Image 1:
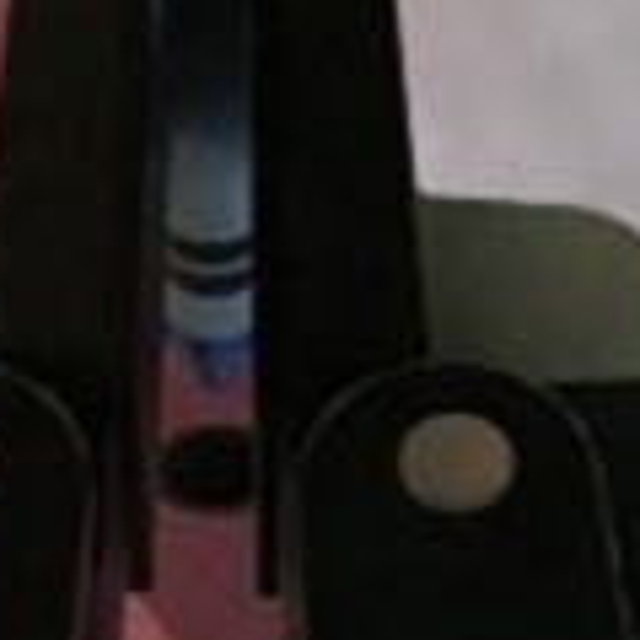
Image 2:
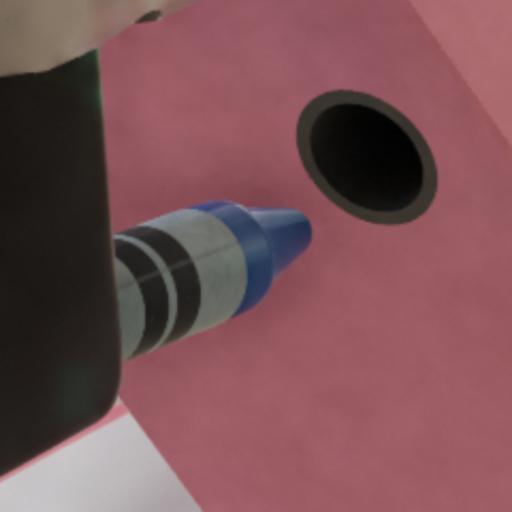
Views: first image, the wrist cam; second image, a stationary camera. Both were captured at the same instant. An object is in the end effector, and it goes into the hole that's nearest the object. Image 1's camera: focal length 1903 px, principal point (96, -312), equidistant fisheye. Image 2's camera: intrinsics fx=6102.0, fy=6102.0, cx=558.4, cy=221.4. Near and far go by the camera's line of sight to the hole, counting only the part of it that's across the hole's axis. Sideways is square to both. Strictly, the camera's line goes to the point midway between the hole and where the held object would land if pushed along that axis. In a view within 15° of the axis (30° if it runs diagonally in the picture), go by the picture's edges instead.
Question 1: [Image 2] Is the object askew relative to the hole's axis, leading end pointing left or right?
right

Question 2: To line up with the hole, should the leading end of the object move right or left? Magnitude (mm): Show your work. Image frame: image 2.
Leading end at (298, 228), hole at (366, 157)
Gap along the axis ≈ 9.4 mm
Pushed straight in, it lands at (363, 155)
Its miss has a component of 4.1 px left
Scale that way ≈ 14.44 px/mm
Offset = 4.1 / 14.44 = 0.3 mm
Answer: right, 0.3 mm

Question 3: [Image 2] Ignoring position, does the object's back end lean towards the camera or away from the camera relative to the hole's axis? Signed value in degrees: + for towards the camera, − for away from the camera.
+15
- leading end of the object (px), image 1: (218, 379)
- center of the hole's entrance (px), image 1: (217, 468)
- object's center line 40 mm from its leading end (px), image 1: (207, 53)
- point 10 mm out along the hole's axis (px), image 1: (215, 372)
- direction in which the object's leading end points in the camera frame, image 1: [0.06, 0.77, 0.64]
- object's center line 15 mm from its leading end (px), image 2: (179, 274)
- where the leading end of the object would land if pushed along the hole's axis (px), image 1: (220, 469)
